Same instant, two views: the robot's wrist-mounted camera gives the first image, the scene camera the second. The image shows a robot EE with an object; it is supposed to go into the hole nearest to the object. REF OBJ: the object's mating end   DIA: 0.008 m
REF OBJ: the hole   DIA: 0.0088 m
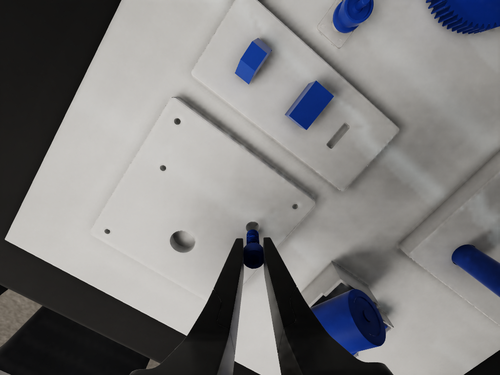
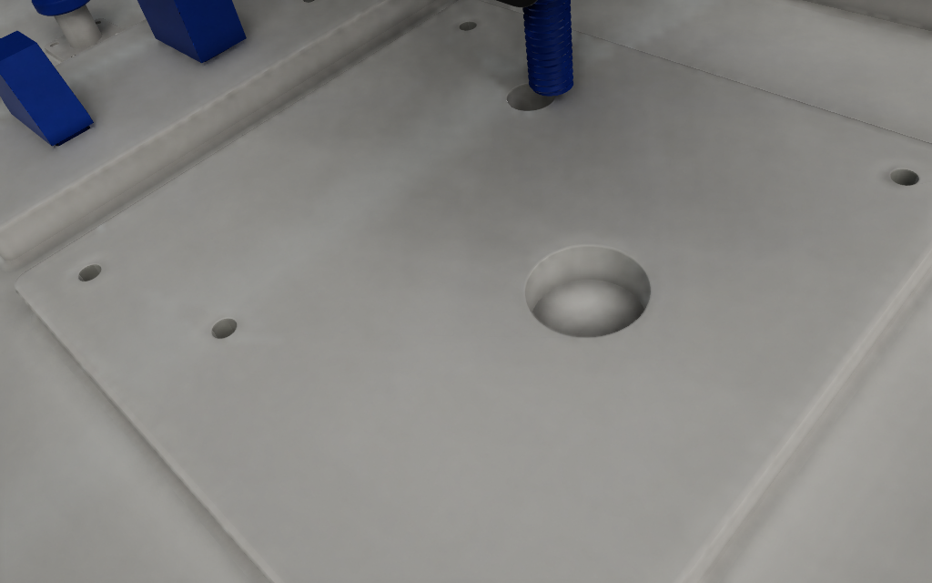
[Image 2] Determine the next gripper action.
Shift the object 3.8 mm to the left. Then slide it straight in.
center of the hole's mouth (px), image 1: (252, 227)
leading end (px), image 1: (252, 234)
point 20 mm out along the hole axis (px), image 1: (253, 243)
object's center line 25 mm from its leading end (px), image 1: (253, 256)
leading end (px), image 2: (551, 84)
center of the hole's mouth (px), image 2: (530, 96)
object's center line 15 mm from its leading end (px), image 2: (546, 6)
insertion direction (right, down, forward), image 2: [0.14, 0.67, 0.73]
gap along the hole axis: 2.3 mm
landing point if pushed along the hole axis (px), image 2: (551, 95)
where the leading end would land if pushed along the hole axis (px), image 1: (252, 232)
